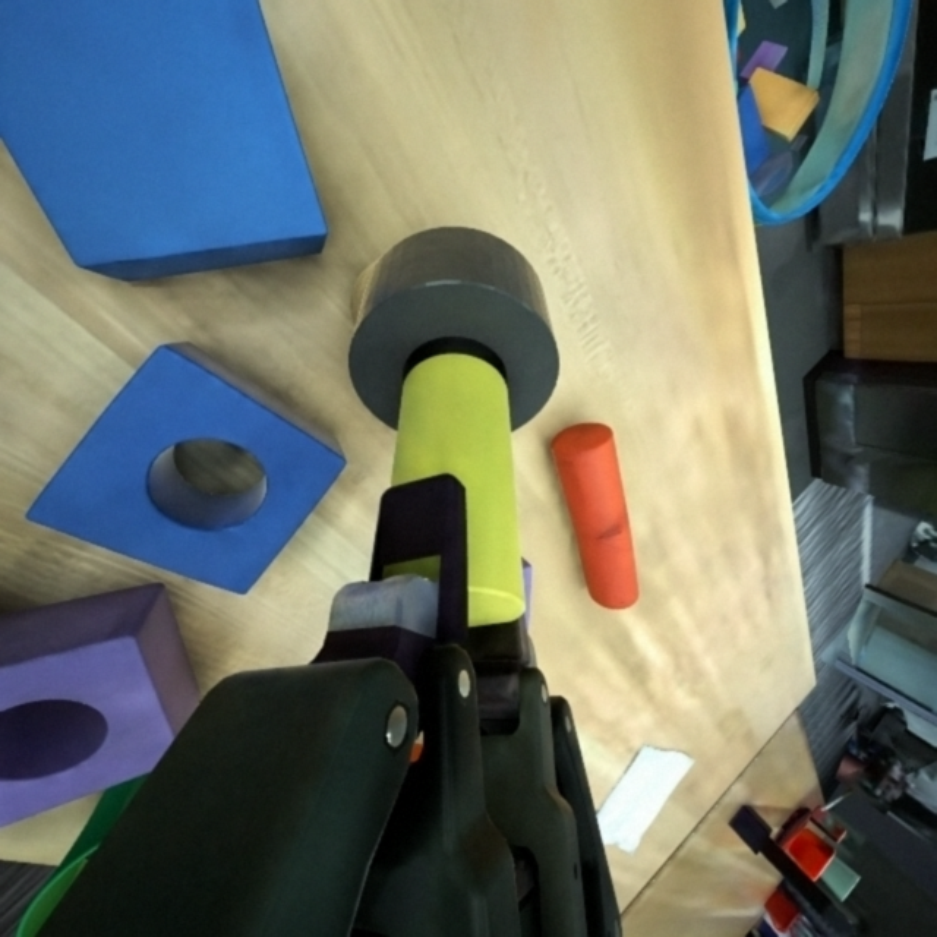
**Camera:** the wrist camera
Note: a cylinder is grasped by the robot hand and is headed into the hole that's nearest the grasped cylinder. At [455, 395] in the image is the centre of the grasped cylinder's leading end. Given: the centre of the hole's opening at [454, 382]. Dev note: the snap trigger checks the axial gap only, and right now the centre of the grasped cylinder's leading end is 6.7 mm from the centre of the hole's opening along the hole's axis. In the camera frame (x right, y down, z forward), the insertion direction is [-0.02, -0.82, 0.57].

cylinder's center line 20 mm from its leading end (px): [455, 439]
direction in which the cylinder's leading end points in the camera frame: [-0.01, -0.83, 0.55]
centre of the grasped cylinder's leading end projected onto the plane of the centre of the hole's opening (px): [455, 382]
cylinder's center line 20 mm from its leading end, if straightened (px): [455, 438]
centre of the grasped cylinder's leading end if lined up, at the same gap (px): [454, 395]
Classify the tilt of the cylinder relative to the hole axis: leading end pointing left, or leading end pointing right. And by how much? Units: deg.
0°
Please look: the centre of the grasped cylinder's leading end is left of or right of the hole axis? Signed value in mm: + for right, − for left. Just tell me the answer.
0
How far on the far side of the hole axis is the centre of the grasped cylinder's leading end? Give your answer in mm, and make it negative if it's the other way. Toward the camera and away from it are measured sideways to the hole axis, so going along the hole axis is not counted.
0
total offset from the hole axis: 0 mm
